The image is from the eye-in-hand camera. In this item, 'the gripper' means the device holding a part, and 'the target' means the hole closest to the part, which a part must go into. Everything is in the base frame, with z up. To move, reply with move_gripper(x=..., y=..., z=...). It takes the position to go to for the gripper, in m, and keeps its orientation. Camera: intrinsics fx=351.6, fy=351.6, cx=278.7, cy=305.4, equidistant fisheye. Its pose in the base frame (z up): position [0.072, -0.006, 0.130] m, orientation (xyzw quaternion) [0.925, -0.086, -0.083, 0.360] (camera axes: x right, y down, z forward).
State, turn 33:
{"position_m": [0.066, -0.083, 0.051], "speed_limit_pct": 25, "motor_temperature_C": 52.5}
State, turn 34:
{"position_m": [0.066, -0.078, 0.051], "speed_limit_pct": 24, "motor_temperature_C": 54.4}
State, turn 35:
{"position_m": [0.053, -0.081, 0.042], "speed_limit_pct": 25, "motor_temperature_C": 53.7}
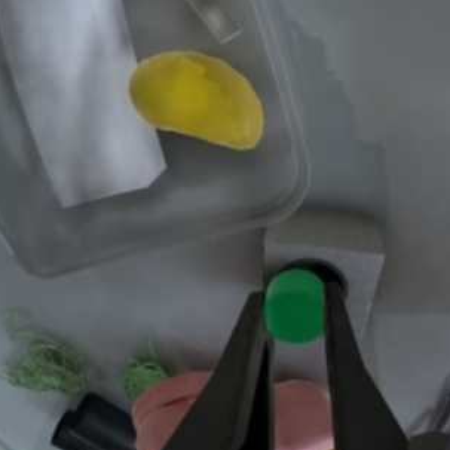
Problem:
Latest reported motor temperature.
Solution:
53.7 C
